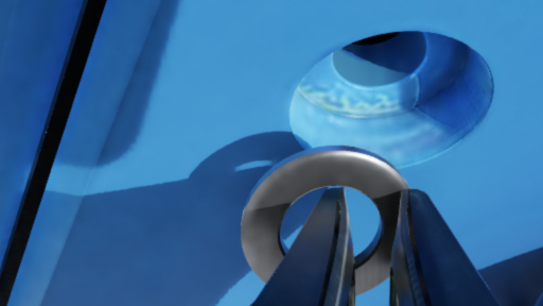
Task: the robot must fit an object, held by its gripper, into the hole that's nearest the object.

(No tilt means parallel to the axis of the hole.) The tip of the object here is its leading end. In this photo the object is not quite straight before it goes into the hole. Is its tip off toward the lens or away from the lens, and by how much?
Away from the lens, 23°
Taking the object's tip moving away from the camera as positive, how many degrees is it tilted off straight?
23°
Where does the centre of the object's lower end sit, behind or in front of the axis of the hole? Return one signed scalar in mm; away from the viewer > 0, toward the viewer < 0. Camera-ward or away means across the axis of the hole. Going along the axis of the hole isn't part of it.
3.4
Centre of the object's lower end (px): (330, 221)
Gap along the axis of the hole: 19.3 mm
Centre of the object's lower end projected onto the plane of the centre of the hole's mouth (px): (320, 132)
